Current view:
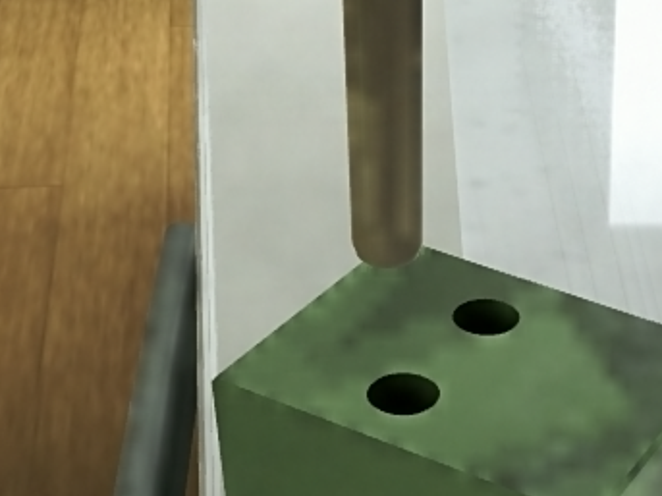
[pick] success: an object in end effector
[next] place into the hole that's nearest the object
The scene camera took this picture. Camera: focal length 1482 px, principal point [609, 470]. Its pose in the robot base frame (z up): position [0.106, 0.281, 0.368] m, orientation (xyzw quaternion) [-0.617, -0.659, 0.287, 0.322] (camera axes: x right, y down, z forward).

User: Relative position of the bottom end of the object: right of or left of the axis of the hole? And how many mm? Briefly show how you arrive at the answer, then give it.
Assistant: Bottom at [387, 256], hole at [403, 393]
Gap along the axis ≈ 16.8 mm
Pushed straight in, it lands at [392, 418]
Its miss has a component of 11.9 px left
Scale that way ≈ 11.1 px/mm
Offset = 11.9 / 11.1 = 1.1 mm
=> 1.1 mm left
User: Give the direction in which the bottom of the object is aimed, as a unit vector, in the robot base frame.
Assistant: [0.00, -0.01, -1.00]
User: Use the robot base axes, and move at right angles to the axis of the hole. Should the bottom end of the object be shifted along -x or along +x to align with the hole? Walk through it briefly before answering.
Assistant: Move right ≈ 1.1 mm, along [-0.16, 0.99, 0.00]
Move farther from the camera ≈ 3.8 mm, along [-0.99, -0.16, 0.00]
x: 1.1 × -0.16 + 3.8 × -0.99 = -3.9 mm
=> -x
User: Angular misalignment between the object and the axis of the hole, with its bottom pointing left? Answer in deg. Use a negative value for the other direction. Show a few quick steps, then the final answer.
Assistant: Bottom at [387, 256]
10 mm back along its center line: [385, 146]
If it were straight, that would be at [384, 146]
The difference has a component of 1.3 px right
At about 12.86 px/mm, that's 1.3 / 12.86 = 0.1 mm
Its rear end leans asin(0.1 / 10) = 1° that way, so its bottom points left
=> 1
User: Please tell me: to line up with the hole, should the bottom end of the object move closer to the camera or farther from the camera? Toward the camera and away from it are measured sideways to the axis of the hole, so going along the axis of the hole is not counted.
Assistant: Farther
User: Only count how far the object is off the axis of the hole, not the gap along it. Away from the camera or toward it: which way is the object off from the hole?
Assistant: toward
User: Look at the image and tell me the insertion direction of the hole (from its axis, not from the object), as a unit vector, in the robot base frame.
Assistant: [0.00, 0.00, -1.00]
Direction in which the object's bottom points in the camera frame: [-0.08, 0.77, 0.63]
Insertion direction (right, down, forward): [-0.07, 0.78, 0.63]
